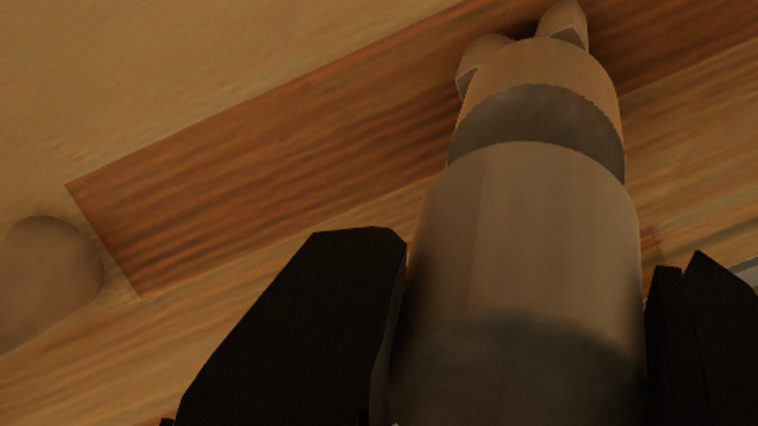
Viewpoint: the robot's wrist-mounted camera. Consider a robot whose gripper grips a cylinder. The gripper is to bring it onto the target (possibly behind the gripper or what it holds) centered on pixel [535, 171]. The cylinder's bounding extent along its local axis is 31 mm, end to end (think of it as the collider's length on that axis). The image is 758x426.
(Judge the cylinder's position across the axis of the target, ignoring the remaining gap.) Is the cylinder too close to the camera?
Yes.
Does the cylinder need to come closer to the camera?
No.
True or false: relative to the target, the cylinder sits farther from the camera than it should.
False
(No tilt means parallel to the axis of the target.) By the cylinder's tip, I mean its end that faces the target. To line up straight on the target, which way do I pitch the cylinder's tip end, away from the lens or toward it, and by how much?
Away from the lens, 15.9°
